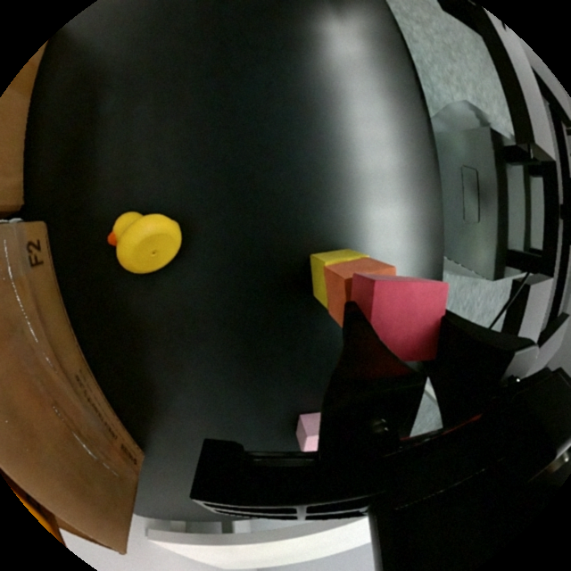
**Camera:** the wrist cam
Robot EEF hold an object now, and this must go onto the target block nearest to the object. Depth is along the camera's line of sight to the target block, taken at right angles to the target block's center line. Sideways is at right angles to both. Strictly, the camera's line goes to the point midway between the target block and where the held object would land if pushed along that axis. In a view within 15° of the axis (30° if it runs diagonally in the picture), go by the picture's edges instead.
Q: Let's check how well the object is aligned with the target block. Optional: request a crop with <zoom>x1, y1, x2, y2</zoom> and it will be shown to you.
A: <zoom>290, 220, 450, 380</zoom>
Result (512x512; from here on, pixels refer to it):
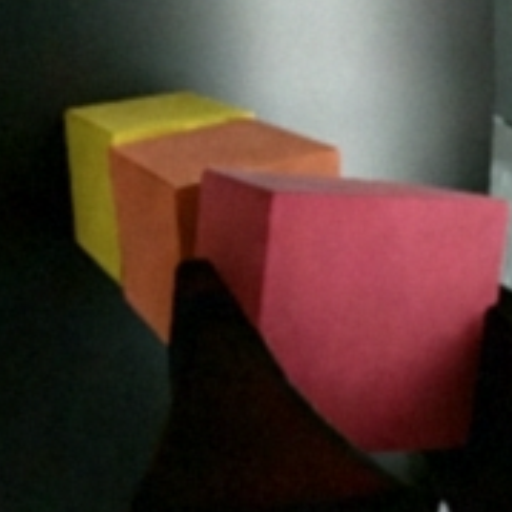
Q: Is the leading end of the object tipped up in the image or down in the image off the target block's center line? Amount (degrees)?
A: Down, 1 degree
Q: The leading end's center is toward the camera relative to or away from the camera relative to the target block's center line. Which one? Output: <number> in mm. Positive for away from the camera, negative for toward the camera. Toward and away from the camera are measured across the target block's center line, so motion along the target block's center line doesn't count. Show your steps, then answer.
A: Leading end at (291, 275), target block at (268, 260)
Gap along the axis ≈ 7.4 mm
Pushed straight on, it lands at (270, 261)
Its miss has a component of 2.2 px away from the camera
Scale that way ≈ 4.36 px/mm
Offset = 2.2 / 4.36 = 0.5 mm
Final answer: +0.5
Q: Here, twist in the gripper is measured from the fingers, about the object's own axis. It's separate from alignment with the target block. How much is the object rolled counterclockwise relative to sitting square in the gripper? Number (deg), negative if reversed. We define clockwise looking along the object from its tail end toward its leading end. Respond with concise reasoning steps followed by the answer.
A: Across its leading end, its midline runs from (278, 371) to (302, 173)
Square in the fingers, that would run from (287, 371) to (292, 173)
So it's rolled about 6° clockwise
Final answer: -6
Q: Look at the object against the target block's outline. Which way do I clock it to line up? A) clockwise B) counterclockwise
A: B
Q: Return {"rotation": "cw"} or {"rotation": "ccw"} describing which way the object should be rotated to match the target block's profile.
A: {"rotation": "ccw"}
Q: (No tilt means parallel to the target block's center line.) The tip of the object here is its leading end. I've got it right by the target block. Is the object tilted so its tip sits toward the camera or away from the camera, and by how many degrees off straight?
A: Tip away from the camera, 15°
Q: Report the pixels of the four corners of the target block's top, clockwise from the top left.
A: (171, 186), (343, 145), (344, 320), (187, 372)
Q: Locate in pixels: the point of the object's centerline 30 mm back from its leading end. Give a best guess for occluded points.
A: (368, 322)
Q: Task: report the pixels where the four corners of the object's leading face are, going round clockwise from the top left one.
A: (200, 166), (393, 181), (367, 371), (180, 370)
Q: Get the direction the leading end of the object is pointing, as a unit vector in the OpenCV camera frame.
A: [0.03, -0.13, 0.99]
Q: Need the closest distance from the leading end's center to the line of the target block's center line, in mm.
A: 0.5 mm
